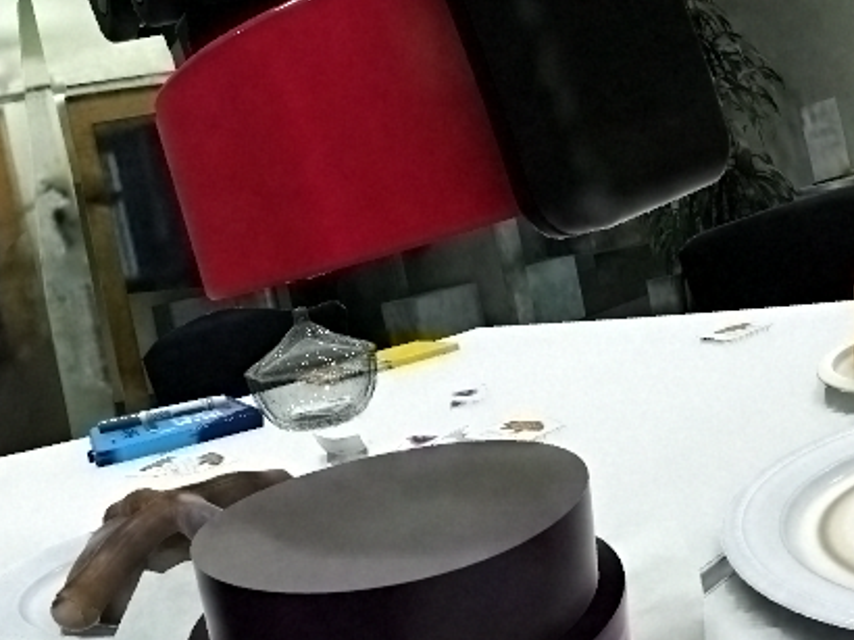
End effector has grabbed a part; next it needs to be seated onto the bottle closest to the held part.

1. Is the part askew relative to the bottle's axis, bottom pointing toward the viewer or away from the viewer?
away
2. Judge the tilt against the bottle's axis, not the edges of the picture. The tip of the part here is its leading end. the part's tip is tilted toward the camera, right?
no
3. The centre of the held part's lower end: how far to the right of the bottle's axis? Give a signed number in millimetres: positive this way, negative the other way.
11
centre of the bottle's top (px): (387, 502)
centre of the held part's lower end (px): (442, 231)
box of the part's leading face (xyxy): [209, 162, 676, 301]
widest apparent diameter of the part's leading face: 487 px
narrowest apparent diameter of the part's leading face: 13 px
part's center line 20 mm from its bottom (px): (382, 45)
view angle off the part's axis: 89°
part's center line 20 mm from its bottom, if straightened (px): (391, 44)
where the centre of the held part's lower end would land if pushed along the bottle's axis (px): (489, 478)
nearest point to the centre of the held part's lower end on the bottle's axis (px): (337, 256)
